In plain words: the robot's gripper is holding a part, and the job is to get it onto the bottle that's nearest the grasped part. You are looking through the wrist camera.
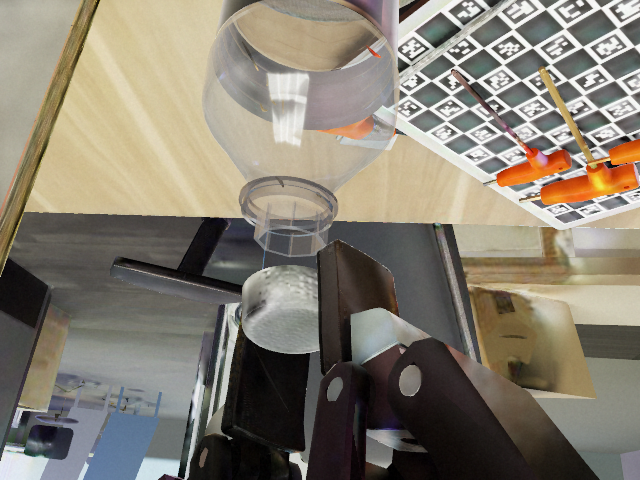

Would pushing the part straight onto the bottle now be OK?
No. Tilt the part's back end 4° left and 15° away from the camera, pivoting on its leading end. Shift the part 2.0 mm left and 5.8 mm away from the camera. Then push it straight on.
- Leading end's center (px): x=291, y=294
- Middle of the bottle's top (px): x=290, y=242
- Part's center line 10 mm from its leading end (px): x=291, y=326
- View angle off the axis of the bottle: 65°
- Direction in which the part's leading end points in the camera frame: [-0.01, -0.77, 0.64]
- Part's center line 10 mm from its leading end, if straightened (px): x=287, y=330
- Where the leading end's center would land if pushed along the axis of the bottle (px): x=298, y=234
